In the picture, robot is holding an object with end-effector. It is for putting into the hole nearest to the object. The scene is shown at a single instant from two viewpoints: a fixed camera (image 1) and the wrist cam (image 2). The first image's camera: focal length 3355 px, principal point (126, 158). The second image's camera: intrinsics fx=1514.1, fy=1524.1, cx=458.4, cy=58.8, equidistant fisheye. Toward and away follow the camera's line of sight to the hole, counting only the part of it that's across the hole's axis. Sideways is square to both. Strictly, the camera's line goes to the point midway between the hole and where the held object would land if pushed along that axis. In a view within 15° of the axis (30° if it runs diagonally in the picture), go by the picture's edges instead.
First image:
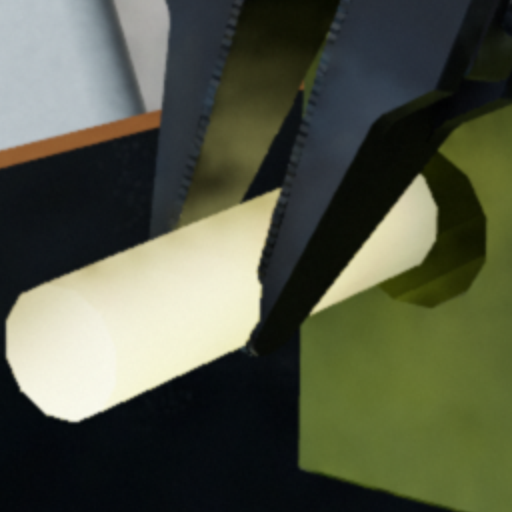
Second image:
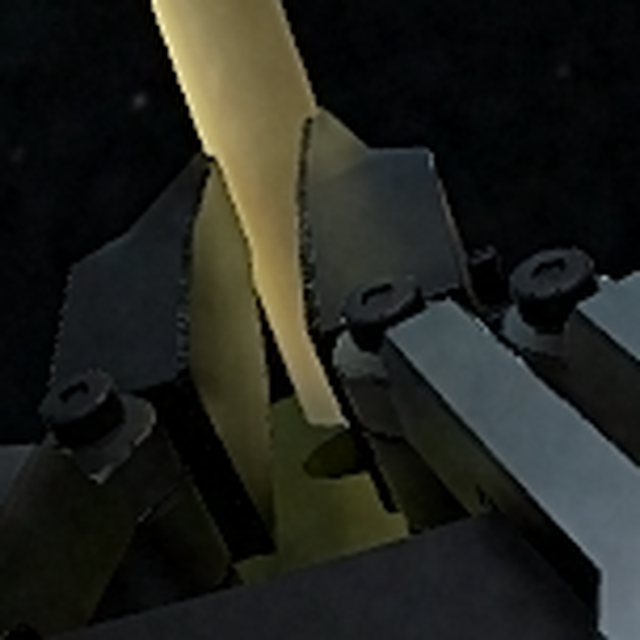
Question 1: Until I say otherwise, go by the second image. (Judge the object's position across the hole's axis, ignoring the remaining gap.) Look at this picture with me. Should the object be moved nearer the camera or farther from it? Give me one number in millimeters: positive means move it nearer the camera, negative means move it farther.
-3.3 mm
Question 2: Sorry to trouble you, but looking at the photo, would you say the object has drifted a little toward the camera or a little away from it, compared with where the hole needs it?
toward
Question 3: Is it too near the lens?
Yes
